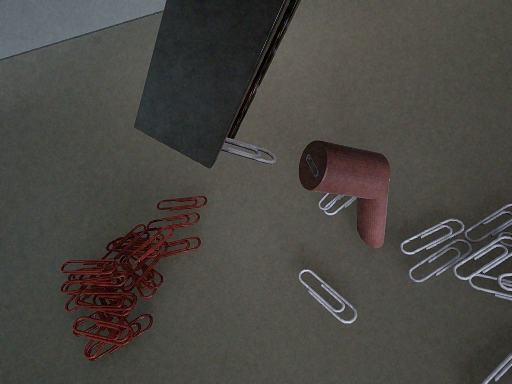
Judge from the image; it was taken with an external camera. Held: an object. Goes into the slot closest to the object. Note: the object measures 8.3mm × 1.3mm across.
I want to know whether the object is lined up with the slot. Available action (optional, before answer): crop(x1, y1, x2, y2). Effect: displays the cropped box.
crop(230, 70, 360, 200)
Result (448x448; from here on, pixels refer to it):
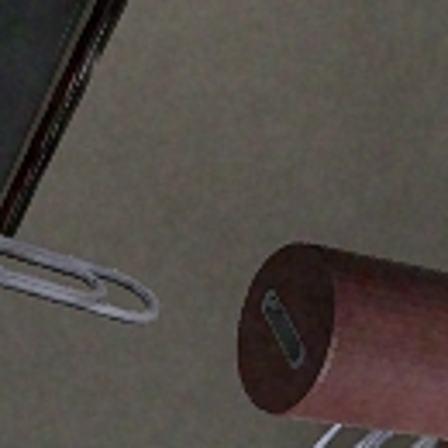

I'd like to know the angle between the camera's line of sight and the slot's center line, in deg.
57.5°

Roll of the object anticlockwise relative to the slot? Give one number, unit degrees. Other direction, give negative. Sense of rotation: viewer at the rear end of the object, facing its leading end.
+3.2

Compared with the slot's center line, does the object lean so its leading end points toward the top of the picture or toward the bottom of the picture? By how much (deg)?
down, 6.1°

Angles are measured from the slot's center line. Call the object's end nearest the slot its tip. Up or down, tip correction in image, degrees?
Up 6.1°

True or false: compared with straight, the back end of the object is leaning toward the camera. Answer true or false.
false

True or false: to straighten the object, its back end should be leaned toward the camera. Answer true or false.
true

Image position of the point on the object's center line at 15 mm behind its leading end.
(14, 264)

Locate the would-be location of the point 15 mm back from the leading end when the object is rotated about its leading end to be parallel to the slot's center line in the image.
(14, 282)

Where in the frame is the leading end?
(159, 307)

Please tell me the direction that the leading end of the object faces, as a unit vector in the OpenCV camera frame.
[0.90, 0.23, 0.36]

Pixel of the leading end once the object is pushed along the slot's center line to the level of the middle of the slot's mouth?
(284, 329)

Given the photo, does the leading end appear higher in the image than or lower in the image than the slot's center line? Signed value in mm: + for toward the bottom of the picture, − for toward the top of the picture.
+0.1

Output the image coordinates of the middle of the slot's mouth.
(282, 328)

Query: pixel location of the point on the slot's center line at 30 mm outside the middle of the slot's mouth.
(6, 280)

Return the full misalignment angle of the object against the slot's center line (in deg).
7.2°
